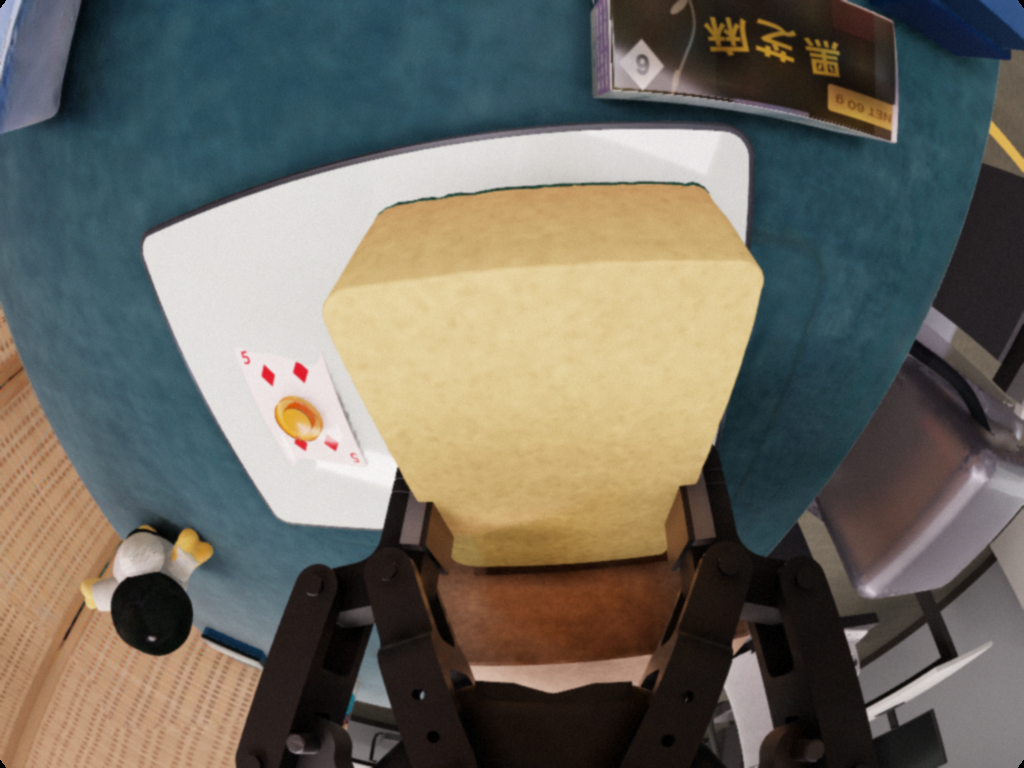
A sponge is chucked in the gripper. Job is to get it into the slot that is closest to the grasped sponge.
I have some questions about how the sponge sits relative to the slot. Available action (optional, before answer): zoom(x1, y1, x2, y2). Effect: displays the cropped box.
zoom(230, 50, 840, 660)
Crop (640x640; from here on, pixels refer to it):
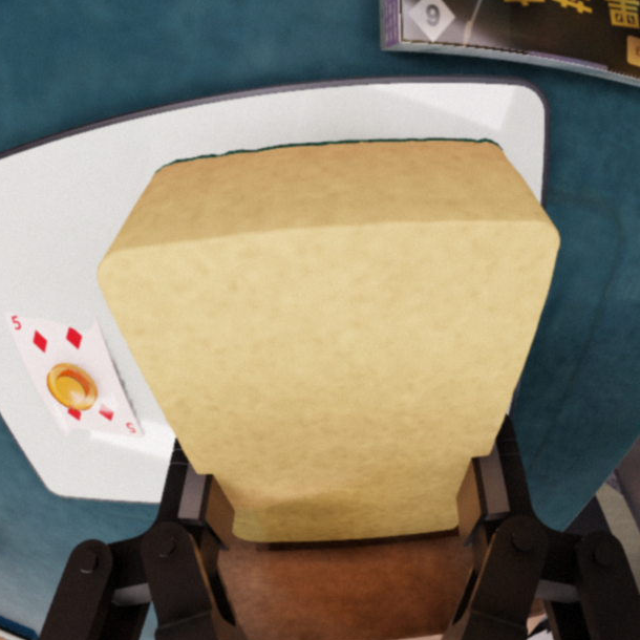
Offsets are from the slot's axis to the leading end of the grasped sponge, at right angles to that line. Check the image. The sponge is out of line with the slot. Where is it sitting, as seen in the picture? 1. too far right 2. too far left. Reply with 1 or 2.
2
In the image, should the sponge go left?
No
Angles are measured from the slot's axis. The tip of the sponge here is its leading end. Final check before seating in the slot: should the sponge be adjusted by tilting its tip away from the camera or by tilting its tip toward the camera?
It should be adjusted by tilting its tip 13° toward the camera.
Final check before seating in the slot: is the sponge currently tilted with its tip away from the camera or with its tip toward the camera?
It is tilted with its tip 13° away from the camera.
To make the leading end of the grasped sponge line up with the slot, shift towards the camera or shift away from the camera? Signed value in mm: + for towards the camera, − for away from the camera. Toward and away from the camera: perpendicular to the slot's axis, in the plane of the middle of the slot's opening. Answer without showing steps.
0.0
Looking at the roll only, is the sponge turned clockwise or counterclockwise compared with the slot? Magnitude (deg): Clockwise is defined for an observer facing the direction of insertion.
1 degree clockwise
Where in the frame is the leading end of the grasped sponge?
(348, 499)
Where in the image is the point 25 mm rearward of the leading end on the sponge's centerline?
(346, 463)
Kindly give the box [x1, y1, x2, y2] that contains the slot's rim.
[255, 463, 480, 551]
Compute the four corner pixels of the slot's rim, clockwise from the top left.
(261, 479), (460, 463), (480, 532), (255, 551)
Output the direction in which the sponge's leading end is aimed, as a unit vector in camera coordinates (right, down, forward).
[0.12, 0.68, 0.73]
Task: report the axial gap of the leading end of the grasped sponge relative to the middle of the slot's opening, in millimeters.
5.2
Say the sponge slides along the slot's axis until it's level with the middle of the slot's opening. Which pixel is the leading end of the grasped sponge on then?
(348, 508)
